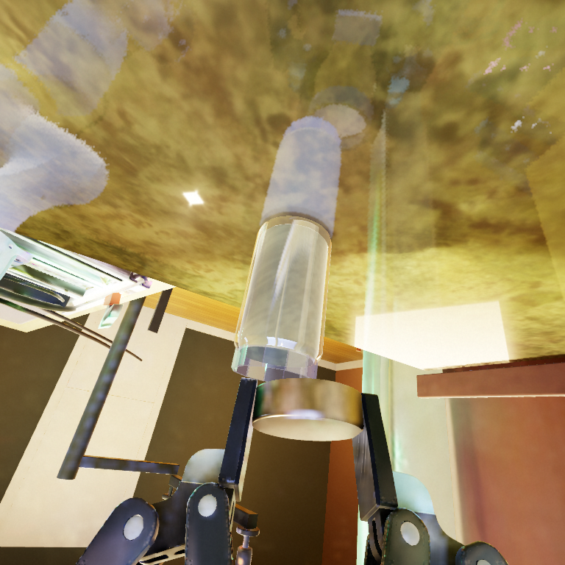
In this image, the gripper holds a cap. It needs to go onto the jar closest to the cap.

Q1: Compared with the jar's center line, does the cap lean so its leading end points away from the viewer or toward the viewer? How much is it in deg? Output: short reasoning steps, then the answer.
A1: If it were straight, the cap would be seen about 84° from end-on
It's seen about 73° from end-on
Its rear end leans 84 - 73 = 11° toward the viewer, so its leading end points away from the viewer
Final answer: away, 11°
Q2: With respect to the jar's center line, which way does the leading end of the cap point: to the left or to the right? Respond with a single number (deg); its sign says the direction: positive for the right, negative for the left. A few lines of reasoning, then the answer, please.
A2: Leading end at [307, 396]
10 mm back along its center line: [306, 422]
If it were straight, that would be at [304, 423]
The difference has a component of 2.0 px to the right
At about 2.51 px/mm, that's 2.0 / 2.51 = 0.8 mm
Its rear end leans asin(0.8 / 10) = 5° that way, so its leading end points to the left
Final answer: -5
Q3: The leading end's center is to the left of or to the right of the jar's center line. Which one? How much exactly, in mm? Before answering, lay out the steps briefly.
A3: Leading end at [307, 396], jar at [273, 376]
Gap along the axis ≈ 7.1 mm
Pushed straight on, it lands at [308, 379]
Its miss has a component of 35.7 px to the right
Scale that way ≈ 2.26 px/mm
Offset = 35.7 / 2.26 = 15.8 mm
Final answer: right, 15.8 mm
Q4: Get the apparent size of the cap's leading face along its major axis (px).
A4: 109 px
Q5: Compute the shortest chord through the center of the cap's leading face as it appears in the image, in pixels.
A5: 33 px
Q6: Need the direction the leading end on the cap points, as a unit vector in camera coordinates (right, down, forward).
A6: [0.07, -0.79, 0.61]
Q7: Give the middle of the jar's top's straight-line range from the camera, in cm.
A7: 14.3 cm
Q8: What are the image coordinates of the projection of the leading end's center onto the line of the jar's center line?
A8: [270, 393]
